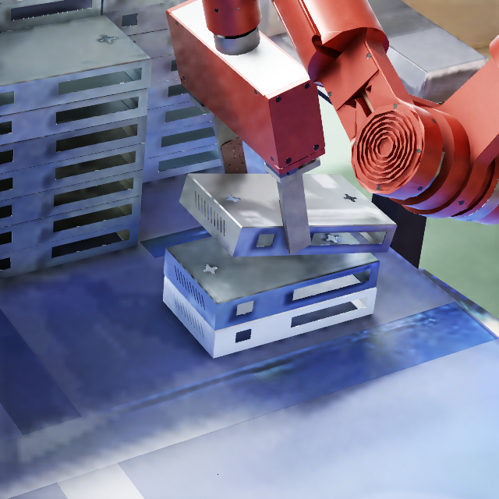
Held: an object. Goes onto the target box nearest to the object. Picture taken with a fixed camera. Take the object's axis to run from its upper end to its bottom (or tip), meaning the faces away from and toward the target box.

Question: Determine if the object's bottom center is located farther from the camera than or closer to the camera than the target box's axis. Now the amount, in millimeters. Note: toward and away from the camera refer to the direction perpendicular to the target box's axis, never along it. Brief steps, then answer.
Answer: Bottom at (284, 227), target box at (273, 253)
Gap along the axis ≈ 27.5 mm
Pushed straight on, it lands at (281, 253)
Its miss has a component of 1.0 px farther from the camera
Scale that way ≈ 0.63 px/mm
Offset = 1.0 / 0.63 = 1.6 mm
Answer: 1.6 mm farther

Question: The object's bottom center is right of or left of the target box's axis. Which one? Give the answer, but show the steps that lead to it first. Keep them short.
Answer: Bottom at (284, 227), target box at (273, 253)
Gap along the axis ≈ 27.5 mm
Pushed straight on, it lands at (281, 253)
Its miss has a component of 8.3 px right
Scale that way ≈ 1.15 px/mm
Offset = 8.3 / 1.15 = 7.2 mm
Answer: right

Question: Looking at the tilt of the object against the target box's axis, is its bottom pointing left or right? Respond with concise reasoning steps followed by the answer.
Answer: Bottom at (284, 227)
10 mm back along its center line: (287, 217)
If it were straight, that would be at (285, 217)
The difference has a component of 2.2 px right
At about 1.16 px/mm, that's 2.2 / 1.16 = 1.9 mm
Its upper end leans asin(1.9 / 10) = 11° that way, so its bottom points left
Answer: left

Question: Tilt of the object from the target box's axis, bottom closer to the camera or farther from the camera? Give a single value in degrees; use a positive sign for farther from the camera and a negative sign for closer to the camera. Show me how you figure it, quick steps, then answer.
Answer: Bottom at (284, 227)
10 mm back along its center line: (287, 217)
If it were straight, that would be at (285, 217)
The difference has a component of 0.8 px farther from the camera
At about 0.62 px/mm, that's 0.8 / 0.62 = 1.3 mm
Its upper end leans asin(1.3 / 10) = 7° that way, so its bottom points closer to the camera
Answer: -7

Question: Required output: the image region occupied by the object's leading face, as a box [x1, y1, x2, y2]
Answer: [179, 200, 387, 257]

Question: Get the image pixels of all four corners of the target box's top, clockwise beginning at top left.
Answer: (164, 246), (324, 208), (380, 260), (216, 303)

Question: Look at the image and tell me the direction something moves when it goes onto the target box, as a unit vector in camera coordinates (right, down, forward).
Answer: [-0.08, 0.83, 0.55]

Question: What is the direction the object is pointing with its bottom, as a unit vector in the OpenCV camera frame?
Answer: [-0.27, 0.86, 0.43]
